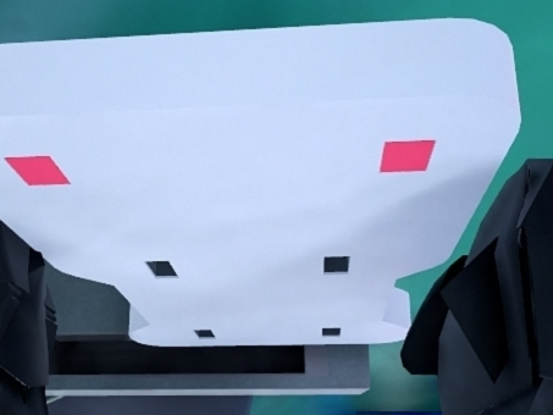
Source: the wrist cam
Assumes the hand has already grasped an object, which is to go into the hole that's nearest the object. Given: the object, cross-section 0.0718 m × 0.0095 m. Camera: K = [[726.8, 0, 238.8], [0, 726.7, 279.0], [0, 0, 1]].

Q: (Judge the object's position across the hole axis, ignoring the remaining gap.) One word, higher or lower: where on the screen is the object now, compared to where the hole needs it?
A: higher
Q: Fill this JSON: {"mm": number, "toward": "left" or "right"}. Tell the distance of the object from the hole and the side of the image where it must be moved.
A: {"mm": 27.5, "toward": "left"}
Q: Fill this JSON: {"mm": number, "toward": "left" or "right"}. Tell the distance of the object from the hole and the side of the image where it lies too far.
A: {"mm": 27.5, "toward": "right"}
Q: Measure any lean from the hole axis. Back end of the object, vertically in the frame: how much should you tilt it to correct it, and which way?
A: 6°, down
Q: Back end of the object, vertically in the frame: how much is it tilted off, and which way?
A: 6°, up
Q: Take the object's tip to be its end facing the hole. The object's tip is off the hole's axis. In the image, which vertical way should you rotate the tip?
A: Up
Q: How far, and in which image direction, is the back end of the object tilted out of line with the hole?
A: 2° to the left
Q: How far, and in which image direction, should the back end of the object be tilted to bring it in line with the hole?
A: 2° to the right
